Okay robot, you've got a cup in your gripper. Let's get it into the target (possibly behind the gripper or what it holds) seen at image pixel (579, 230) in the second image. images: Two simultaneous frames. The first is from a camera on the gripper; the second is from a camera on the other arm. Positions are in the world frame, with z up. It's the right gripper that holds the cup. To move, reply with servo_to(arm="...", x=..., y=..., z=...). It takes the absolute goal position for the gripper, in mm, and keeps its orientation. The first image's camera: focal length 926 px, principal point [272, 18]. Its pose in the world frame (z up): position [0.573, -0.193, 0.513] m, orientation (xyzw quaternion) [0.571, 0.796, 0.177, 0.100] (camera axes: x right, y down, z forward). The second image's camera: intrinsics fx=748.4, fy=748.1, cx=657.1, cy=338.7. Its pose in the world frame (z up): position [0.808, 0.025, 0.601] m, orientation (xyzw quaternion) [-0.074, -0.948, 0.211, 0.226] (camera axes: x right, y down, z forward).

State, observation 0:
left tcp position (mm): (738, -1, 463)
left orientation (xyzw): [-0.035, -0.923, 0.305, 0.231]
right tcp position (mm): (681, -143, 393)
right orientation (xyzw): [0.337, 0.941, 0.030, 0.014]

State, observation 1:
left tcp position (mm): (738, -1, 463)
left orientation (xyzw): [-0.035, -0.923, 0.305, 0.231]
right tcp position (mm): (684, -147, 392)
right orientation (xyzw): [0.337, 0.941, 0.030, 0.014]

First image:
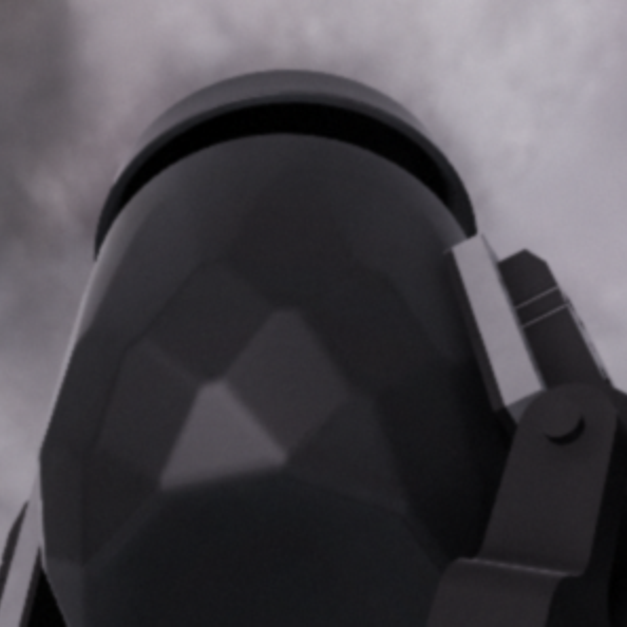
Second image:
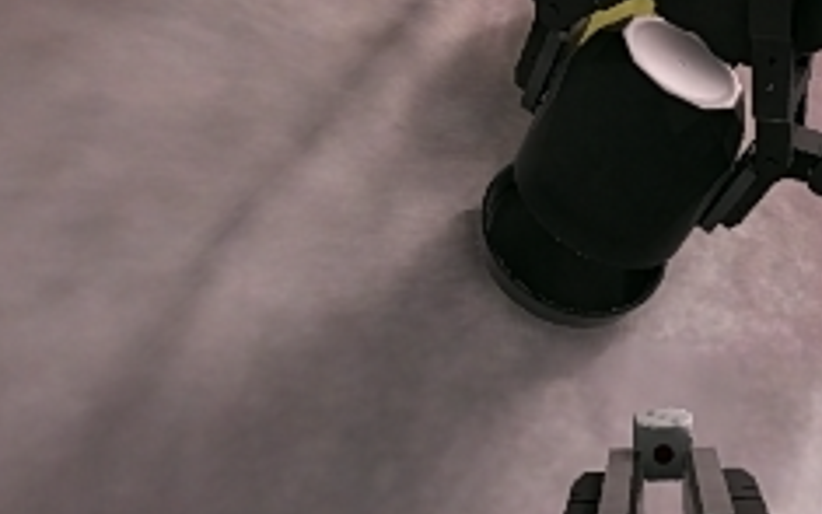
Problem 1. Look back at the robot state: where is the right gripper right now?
(684, -147, 392)
